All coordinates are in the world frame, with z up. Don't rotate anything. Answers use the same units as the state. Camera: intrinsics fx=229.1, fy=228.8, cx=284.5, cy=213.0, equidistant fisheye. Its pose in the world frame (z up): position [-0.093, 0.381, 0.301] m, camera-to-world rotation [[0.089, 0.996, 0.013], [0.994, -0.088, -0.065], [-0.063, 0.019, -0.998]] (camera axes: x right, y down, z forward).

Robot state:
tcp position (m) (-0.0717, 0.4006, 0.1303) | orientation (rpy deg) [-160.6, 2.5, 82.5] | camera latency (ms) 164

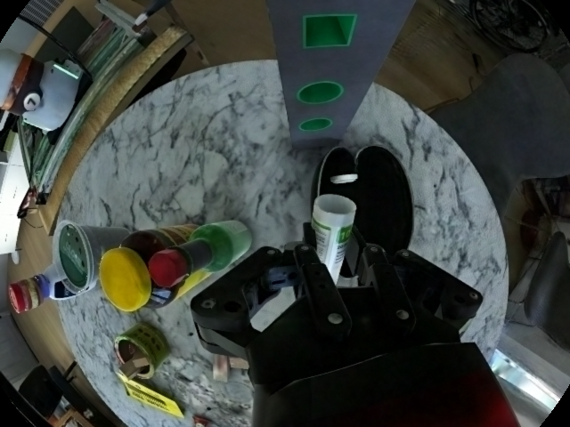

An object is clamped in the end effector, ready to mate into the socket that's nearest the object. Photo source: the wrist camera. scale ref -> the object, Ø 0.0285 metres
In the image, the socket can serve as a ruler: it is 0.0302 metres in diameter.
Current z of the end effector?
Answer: 0.1303 m

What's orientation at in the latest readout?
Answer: [-160.6, 2.5, 82.5]

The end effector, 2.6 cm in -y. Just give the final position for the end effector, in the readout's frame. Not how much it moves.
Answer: (-0.0717, 0.3746, 0.1303)
